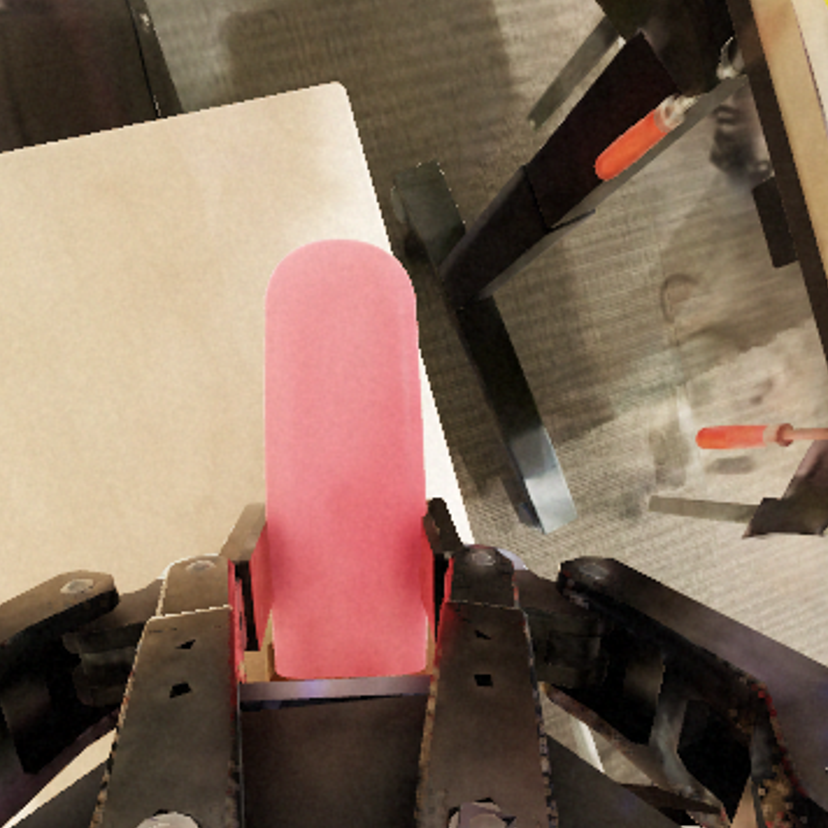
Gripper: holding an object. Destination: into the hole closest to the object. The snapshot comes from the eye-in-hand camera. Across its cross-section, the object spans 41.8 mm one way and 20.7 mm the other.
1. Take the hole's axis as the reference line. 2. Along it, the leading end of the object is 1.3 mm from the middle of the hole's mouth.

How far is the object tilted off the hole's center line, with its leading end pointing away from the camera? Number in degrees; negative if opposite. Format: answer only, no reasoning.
-1.4
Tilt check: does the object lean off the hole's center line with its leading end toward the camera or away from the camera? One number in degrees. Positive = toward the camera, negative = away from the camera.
1.4
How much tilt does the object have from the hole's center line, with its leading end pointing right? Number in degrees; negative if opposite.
0.4
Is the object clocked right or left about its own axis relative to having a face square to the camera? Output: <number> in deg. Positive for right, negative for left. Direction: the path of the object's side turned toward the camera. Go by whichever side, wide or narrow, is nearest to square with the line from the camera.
-1.3
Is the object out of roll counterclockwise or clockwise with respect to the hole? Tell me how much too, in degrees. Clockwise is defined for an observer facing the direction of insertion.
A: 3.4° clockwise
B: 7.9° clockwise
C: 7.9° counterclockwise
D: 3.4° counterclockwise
B
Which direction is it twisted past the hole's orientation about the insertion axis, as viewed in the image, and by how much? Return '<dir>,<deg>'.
clockwise,7.9
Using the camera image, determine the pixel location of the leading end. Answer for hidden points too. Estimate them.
(351, 654)
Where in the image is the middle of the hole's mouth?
(344, 654)
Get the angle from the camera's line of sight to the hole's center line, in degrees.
53.1°
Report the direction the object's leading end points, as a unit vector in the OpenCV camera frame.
[0.01, 0.94, 0.34]
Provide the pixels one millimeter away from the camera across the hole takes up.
2.1
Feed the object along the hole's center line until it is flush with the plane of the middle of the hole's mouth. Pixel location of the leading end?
(351, 658)
